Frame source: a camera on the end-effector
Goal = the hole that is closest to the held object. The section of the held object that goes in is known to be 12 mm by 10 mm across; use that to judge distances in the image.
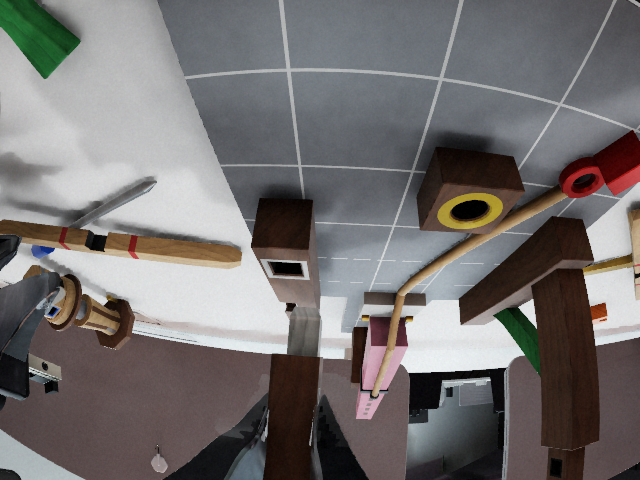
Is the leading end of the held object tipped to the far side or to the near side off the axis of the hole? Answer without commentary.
near side
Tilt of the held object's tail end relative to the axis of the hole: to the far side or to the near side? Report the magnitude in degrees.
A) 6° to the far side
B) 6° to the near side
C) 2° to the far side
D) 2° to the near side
A
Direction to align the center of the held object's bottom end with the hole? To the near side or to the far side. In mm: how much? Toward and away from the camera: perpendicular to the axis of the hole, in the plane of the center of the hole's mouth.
near side, 1.2 mm
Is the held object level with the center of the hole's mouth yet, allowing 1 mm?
no
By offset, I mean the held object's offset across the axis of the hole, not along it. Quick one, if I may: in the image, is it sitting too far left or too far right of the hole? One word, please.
right
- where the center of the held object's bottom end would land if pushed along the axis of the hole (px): (310, 273)
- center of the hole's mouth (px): (286, 270)
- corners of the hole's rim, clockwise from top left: (267, 261), (300, 263), (303, 277), (273, 275)
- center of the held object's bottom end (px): (307, 309)
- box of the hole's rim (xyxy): [267, 261, 303, 277]
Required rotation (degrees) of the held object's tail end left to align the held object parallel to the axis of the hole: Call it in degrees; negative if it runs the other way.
0
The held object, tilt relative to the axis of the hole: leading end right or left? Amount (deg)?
0°
